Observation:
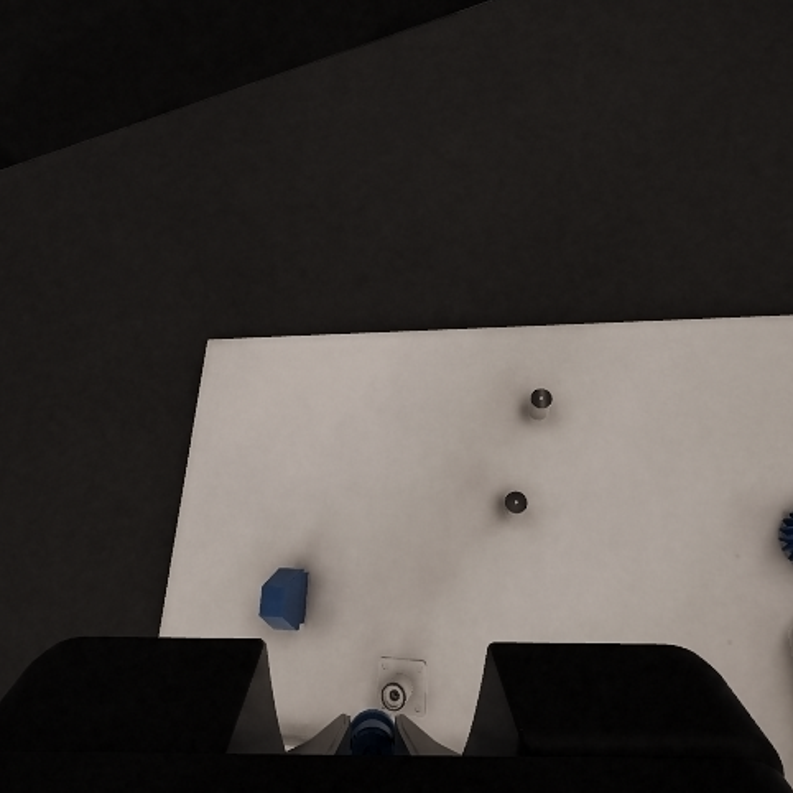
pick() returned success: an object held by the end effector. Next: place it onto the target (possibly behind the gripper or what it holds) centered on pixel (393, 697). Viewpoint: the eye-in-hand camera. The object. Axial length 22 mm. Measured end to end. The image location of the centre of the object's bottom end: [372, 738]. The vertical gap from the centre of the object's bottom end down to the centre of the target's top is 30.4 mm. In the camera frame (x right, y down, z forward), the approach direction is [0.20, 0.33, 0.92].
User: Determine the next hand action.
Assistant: Tilt the object's back end 12° left, pivoting on its leading end. Move the object 4 mm up in the image. Then push it straight on.
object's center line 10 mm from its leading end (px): [372, 750]
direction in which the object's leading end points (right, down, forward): [-0.01, 0.34, 0.94]
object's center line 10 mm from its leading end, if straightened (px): [363, 750]
